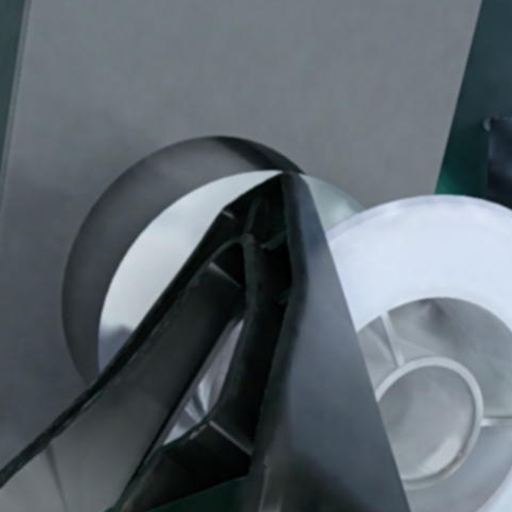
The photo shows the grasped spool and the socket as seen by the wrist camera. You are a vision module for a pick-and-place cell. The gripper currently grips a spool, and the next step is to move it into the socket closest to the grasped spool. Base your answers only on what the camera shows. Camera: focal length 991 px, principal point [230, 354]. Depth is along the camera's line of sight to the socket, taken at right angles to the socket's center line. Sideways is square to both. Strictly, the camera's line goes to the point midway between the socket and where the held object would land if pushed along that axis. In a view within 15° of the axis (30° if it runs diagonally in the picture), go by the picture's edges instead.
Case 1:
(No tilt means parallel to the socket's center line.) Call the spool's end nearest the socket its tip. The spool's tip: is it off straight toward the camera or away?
Away, by 7°.
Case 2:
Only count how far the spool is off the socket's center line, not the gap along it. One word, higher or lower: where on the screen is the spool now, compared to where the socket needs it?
lower
